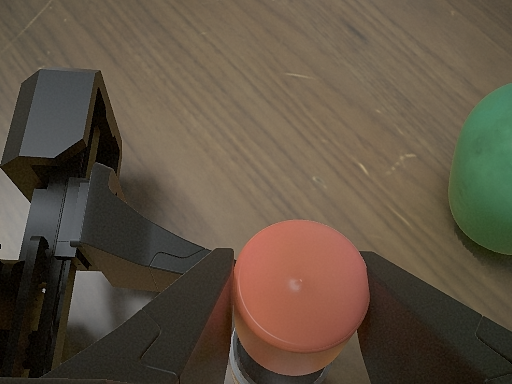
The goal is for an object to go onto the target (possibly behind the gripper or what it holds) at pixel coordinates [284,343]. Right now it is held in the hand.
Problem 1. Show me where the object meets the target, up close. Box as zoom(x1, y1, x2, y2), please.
zoom(180, 154, 410, 384)
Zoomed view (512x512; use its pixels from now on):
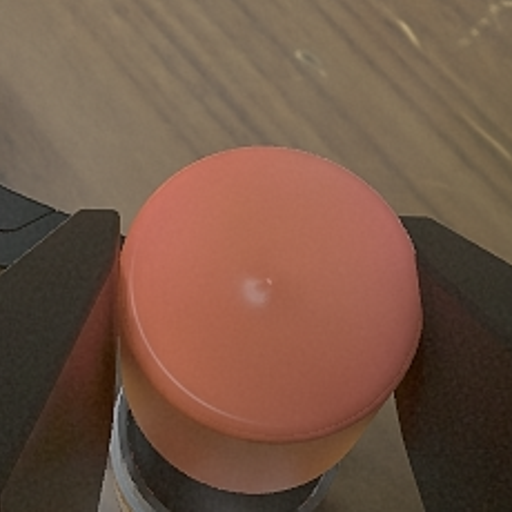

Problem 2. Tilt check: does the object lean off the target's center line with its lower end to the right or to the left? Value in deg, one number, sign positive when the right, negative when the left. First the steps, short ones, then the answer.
Lower end at [249, 358]
20 mm back along its center line: [266, 298]
If it were straight, that would be at [272, 319]
The difference has a component of 5.0 px to the left
At about 11.08 px/mm, that's 5.0 / 11.08 = 0.5 mm
Its tail end leans asin(0.5 / 20) = 1° that way, so its lower end points to the right
=> 1

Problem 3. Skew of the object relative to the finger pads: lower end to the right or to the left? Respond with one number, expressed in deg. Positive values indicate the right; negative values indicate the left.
1

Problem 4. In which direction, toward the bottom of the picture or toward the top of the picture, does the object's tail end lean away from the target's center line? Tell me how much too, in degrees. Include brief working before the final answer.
Lower end at [249, 358]
20 mm back along its center line: [266, 298]
If it were straight, that would be at [272, 319]
The difference has a component of 22.0 px toward the top of the picture
At about 11.11 px/mm, that's 22.0 / 11.11 = 2.0 mm
Its tail end leans asin(2.0 / 20) = 6° that way, so its lower end points toward the bottom of the picture
=> 6° up

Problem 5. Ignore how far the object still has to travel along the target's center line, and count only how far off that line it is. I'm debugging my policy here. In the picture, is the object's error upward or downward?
Upward
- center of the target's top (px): [231, 420]
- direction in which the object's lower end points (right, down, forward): [-0.01, 0.49, 0.87]

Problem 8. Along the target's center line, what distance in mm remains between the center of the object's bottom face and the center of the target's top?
Unclear when looking along the axis: about 1 to 14 mm. A look from the side would help.
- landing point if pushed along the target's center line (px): [245, 364]
